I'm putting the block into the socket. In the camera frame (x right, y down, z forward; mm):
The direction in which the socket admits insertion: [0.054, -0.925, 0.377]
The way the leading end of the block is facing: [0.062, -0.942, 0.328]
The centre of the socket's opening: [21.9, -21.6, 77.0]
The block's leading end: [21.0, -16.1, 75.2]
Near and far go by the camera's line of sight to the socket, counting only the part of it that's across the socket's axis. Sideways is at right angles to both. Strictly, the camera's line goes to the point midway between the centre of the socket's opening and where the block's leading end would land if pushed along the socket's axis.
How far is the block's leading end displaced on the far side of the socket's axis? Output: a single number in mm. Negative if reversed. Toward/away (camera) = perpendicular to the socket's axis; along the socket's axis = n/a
0.3
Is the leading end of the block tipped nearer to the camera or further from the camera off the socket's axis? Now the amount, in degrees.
Nearer, 3°
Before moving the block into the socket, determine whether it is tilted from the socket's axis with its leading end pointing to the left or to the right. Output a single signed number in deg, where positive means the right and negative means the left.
1
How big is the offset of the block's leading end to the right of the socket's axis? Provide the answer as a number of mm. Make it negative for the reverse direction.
-0.7
